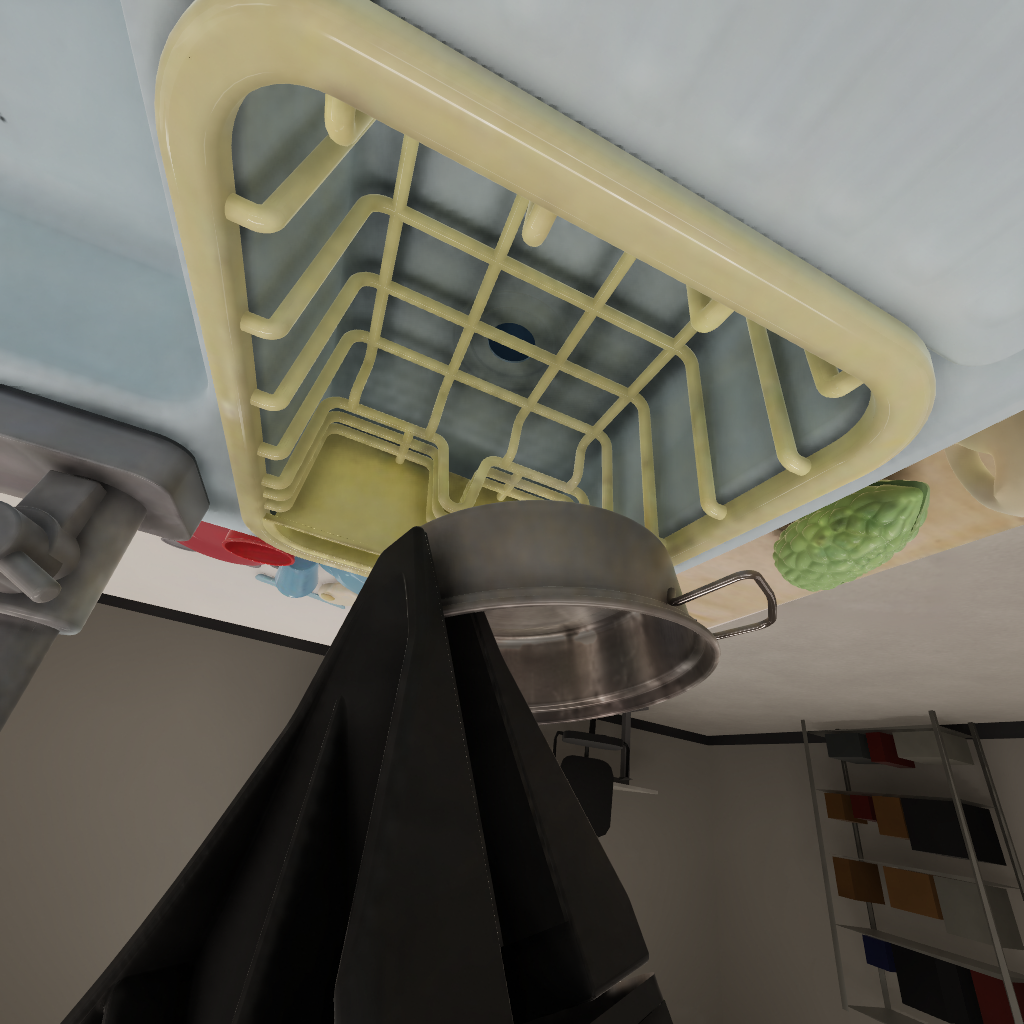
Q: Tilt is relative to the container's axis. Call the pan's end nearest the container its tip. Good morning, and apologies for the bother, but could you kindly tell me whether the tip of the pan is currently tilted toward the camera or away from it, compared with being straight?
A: Away
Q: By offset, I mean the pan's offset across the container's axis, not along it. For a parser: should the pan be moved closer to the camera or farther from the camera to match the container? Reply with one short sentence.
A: It should be moved closer to the camera.
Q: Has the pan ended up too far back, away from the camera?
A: Yes
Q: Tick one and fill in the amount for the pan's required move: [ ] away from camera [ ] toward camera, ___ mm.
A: Toward camera, 15.5 mm
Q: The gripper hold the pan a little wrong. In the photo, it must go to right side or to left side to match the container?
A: Left side
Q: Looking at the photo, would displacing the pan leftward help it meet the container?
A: Yes
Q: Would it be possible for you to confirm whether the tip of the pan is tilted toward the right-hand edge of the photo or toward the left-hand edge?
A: It is tilted toward the left-hand edge.
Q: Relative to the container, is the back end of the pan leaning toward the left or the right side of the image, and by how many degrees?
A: Toward the right side, 10 degrees
